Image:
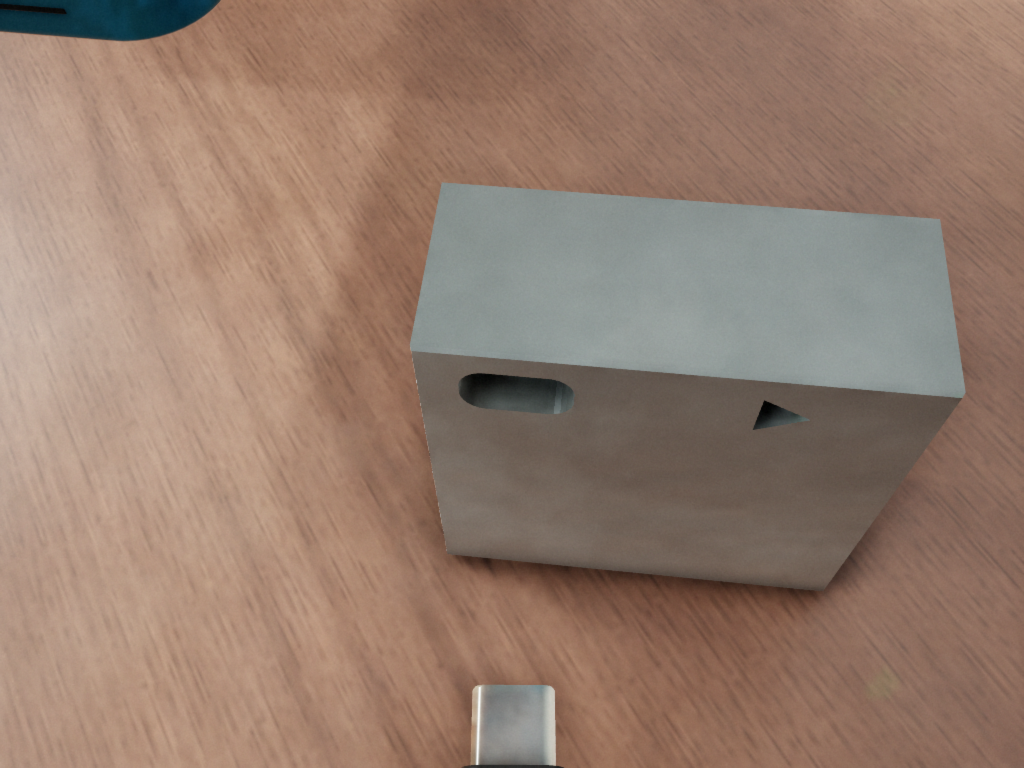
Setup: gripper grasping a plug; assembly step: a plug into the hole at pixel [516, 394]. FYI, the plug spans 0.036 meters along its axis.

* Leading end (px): (513, 687)
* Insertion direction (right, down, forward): [0.11, -0.85, 0.52]
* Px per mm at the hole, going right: 9.7
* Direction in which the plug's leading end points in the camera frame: [0.01, -0.85, 0.53]
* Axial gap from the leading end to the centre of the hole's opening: 26 mm
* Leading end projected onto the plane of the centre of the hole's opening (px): (538, 459)
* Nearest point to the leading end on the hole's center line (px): (484, 642)
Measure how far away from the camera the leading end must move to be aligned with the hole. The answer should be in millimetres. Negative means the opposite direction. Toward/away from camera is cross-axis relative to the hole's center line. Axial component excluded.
-14
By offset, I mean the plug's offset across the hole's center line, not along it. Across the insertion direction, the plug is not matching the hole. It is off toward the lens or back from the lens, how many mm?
Back from the lens, 14 mm.
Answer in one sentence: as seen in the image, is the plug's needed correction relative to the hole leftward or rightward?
Its needed correction is leftward.
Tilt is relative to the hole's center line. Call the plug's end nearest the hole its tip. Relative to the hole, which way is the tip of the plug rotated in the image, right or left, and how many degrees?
Left, 6 degrees
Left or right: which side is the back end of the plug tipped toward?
Right
